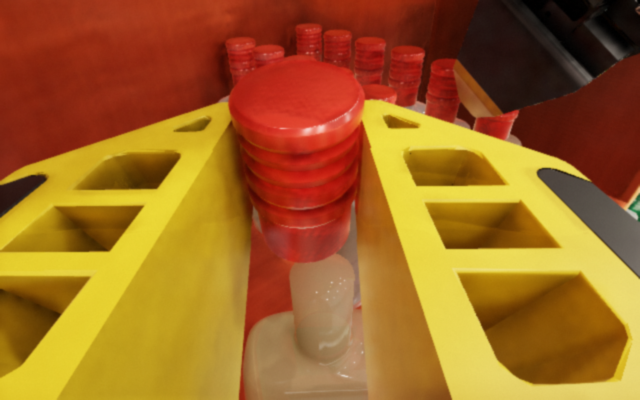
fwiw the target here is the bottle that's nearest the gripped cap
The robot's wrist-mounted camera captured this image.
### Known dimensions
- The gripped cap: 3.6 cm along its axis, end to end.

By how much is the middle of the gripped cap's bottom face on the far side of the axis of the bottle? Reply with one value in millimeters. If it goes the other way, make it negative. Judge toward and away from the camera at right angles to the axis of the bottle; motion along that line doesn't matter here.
-2.7
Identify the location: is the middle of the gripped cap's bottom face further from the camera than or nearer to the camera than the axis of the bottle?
nearer
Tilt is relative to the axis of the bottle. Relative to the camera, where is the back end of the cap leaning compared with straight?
Toward the camera
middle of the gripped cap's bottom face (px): (306, 227)
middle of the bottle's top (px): (321, 274)
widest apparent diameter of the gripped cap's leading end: 87 px
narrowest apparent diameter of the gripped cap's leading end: 69 px
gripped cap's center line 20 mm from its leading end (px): (301, 165)
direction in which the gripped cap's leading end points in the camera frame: [0.02, 0.67, 0.74]
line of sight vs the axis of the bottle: 40°
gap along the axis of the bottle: 21.0 mm
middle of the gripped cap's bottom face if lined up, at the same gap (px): (320, 219)
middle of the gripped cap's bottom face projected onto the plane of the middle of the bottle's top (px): (309, 283)
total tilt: 10°
